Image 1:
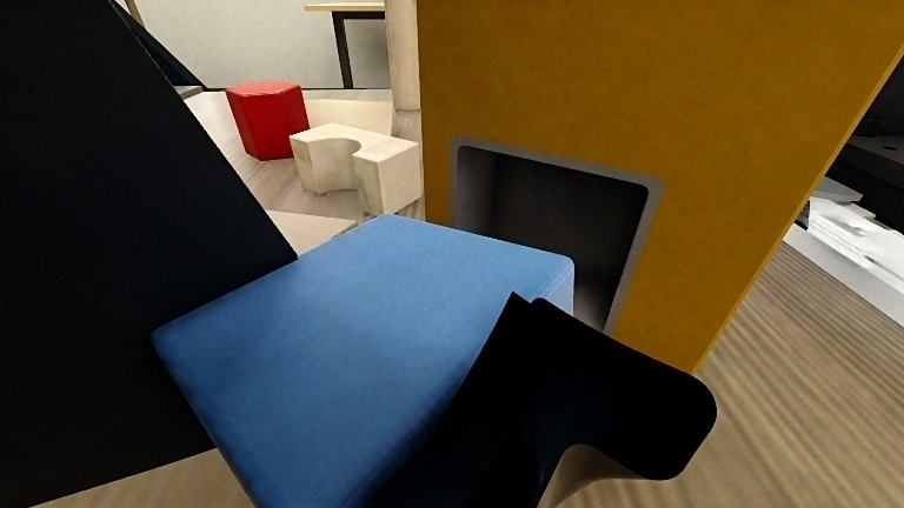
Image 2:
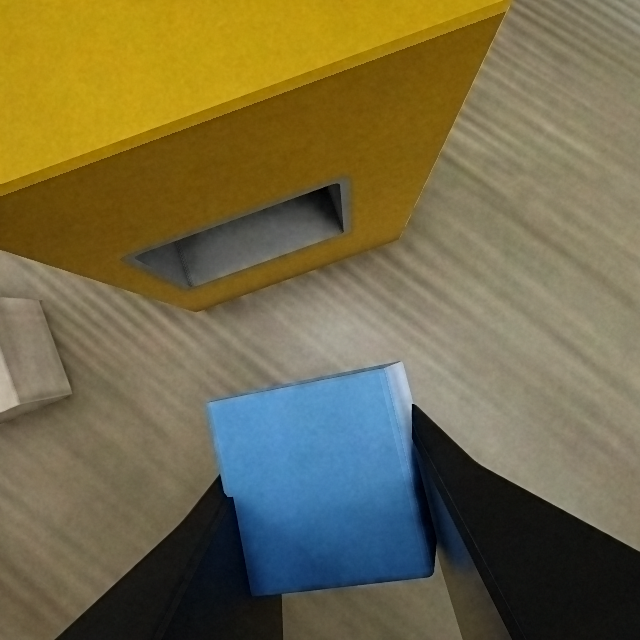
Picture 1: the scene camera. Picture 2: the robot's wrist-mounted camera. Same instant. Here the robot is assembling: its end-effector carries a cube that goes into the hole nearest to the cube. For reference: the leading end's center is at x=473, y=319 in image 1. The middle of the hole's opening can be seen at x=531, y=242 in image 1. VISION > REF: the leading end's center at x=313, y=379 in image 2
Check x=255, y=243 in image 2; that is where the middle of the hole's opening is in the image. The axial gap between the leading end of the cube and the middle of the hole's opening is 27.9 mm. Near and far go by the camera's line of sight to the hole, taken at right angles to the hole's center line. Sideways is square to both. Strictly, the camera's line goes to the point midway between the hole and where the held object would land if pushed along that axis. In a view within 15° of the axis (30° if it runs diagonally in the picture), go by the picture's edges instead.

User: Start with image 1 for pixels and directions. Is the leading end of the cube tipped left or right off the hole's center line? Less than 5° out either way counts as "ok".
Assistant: right
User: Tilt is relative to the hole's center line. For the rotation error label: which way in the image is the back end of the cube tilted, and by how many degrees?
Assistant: Left, 8°
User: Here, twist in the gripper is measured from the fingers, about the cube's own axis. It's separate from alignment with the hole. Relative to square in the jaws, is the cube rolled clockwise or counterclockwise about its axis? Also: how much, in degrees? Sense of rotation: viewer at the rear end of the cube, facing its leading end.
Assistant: counterclockwise, 7°
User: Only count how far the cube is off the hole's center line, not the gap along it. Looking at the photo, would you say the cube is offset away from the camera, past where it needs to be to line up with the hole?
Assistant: No
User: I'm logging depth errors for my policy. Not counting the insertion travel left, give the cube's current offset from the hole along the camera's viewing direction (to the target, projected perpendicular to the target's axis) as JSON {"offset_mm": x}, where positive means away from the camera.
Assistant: {"offset_mm": -4.3}
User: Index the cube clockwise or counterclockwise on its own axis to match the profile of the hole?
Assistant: clockwise
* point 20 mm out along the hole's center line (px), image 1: x=484, y=299
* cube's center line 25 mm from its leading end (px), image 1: x=315, y=460
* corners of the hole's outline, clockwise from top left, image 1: x=456, y=143, x=655, y=187, x=601, y=334, x=454, y=275
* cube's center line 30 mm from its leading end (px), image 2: x=348, y=550
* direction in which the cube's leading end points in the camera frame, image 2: [-0.20, -0.98, 0.10]
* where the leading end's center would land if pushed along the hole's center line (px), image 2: x=263, y=234
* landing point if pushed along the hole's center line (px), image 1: x=544, y=229
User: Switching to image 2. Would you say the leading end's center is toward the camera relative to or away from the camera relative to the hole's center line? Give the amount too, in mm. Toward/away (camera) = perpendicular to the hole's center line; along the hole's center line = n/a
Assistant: toward, 3.8 mm
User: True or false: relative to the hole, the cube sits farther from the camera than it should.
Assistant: False
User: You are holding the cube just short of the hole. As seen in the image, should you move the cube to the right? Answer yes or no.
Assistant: No
